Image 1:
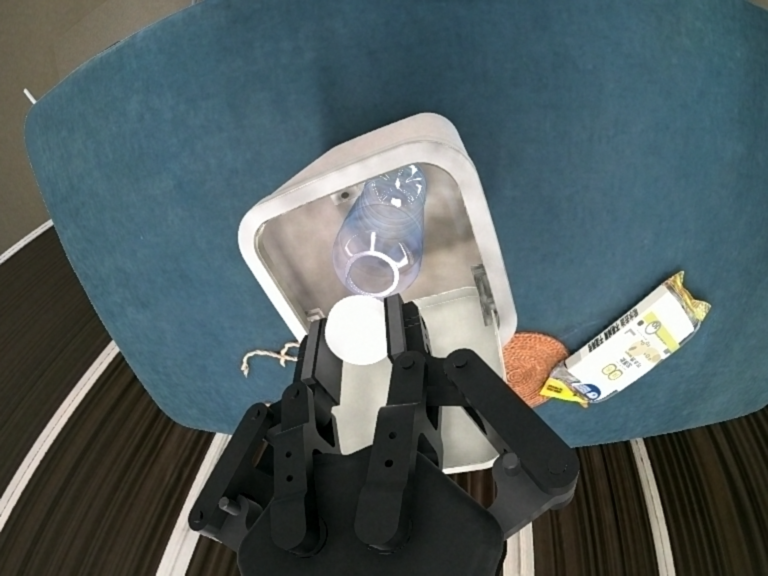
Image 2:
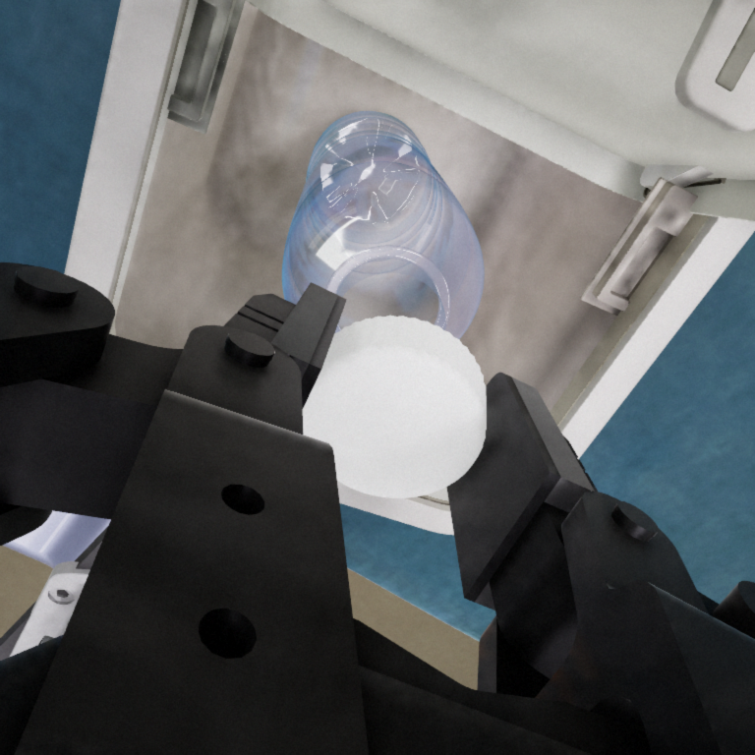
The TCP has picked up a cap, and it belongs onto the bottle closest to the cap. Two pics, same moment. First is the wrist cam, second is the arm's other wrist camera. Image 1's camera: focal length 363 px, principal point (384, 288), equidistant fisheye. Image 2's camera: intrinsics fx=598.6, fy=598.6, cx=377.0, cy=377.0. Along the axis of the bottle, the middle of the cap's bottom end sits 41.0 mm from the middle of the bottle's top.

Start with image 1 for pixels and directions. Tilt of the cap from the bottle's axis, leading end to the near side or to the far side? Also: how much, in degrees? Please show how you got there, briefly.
If it were straight, the cap would be seen about 42° from end-on
It's seen about 33° from end-on
Its back end leans 42 - 33 = 9° to the near side, so its leading end points to the far side
Answer: far side, 9°

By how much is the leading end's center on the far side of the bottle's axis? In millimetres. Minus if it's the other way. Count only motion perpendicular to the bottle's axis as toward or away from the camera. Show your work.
Image 1: leading end at (361, 324), bottle at (371, 275)
Image 2: leading end at (395, 394), bottle at (387, 309)
Let g be the gap along the axis, d the offset away from image 1's camera, and s the offset to the right in image 1
s ≈ 1.9 mm
In image 1 it looks 23.1 mm out along the axis: 0.56 g + 0.83 d - 0.01 s = 23.1
In image 2 it looks -0.5 mm across the axis (right is positive): 0.94 d - 0.35 s = -0.5
Solving: g = 41.0 mm, d = 0.2 mm
Answer: 0.2

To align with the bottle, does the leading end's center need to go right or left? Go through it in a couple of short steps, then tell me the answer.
Leading end at (361, 324), bottle at (371, 275)
Gap along the axis ≈ 41.0 mm
Pushed straight on, it lands at (374, 276)
Its miss has a component of 3.5 px right
Scale that way ≈ 1.81 px/mm
Offset = 3.5 / 1.81 = 1.9 mm
Answer: left
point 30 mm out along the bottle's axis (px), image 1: (361, 308)
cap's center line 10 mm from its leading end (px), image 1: (359, 337)
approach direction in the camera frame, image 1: [0.13, -0.57, 0.81]
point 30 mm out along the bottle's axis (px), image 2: (395, 371)
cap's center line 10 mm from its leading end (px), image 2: (390, 428)
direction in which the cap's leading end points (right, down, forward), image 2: [0.12, -0.53, 0.84]
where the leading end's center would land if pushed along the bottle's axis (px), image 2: (384, 302)
